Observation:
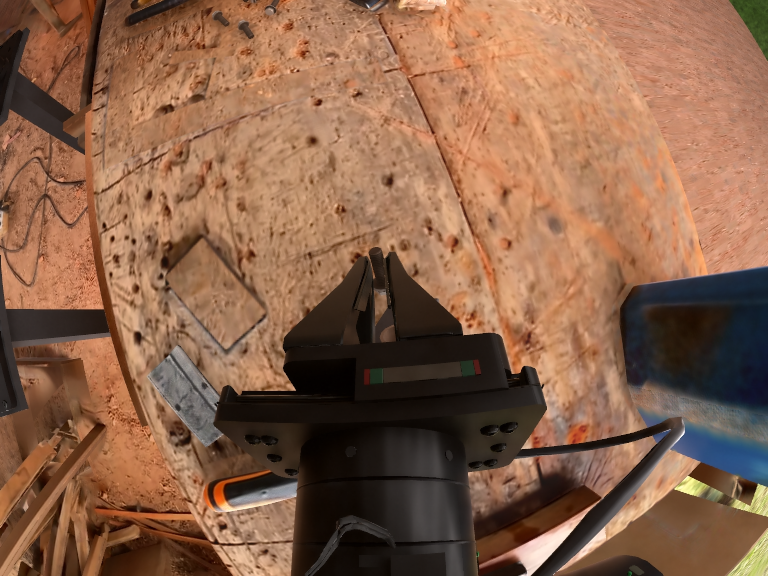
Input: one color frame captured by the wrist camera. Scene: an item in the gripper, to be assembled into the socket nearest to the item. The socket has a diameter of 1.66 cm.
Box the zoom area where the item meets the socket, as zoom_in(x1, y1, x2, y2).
zoom_in(280, 220, 440, 380)
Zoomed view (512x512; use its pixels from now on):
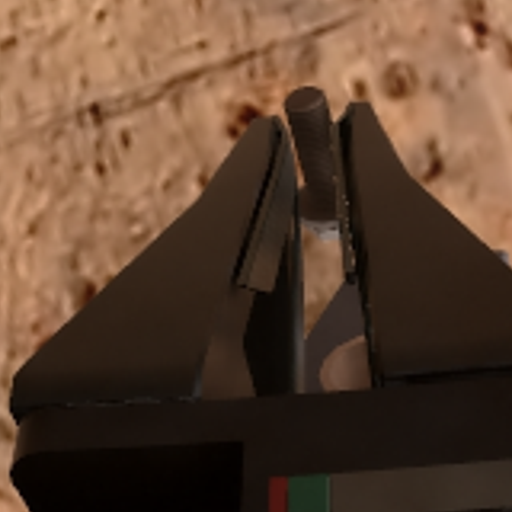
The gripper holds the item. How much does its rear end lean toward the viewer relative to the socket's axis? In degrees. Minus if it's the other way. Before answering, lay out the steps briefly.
Leading end at [337, 224]
20 mm back along its center line: [312, 129]
If it were straight, that would be at [311, 121]
The difference has a component of 7.1 px toward the viewer
At about 2.69 px/mm, that's 7.1 / 2.69 = 2.6 mm
Its rear end leans asin(2.6 / 20) = 7° that way, so its leading end points away from the viewer
So: 7
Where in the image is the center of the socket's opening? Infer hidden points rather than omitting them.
[372, 366]
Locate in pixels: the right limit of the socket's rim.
[416, 355]
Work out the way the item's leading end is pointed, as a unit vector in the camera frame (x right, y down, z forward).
[0.20, 0.76, 0.61]
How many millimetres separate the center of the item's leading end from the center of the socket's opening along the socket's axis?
31.0 mm
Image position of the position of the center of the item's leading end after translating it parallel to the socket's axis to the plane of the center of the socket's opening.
[372, 364]
